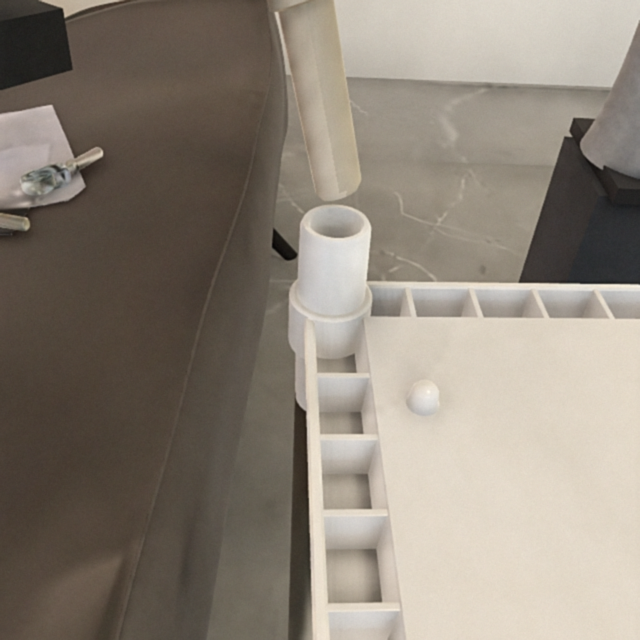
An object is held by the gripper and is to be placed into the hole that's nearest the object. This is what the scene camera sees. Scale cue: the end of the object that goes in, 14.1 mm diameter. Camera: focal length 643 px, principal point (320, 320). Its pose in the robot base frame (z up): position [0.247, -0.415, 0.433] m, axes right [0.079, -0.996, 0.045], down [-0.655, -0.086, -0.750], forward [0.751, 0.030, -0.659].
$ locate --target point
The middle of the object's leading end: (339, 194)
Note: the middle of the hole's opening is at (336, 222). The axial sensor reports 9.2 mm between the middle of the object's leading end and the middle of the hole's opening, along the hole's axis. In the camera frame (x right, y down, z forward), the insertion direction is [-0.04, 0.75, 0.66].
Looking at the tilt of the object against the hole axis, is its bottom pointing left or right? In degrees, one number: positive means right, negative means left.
15.6
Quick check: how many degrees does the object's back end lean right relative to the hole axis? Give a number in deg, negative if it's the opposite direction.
-15.6
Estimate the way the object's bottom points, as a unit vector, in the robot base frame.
[-0.17, -0.27, -0.95]
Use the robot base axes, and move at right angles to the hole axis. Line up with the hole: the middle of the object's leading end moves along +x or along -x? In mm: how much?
+x, 0.4 mm
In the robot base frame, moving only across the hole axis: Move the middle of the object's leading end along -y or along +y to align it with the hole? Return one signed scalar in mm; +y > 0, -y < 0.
0.3
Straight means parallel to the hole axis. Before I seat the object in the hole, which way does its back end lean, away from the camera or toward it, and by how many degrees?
Away from the camera, by 10.3 degrees.
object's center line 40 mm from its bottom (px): (305, 38)
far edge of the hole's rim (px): (337, 207)
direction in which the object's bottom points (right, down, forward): [0.22, 0.84, 0.49]
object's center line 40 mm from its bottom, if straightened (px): (350, 41)
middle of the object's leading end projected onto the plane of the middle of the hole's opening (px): (336, 222)
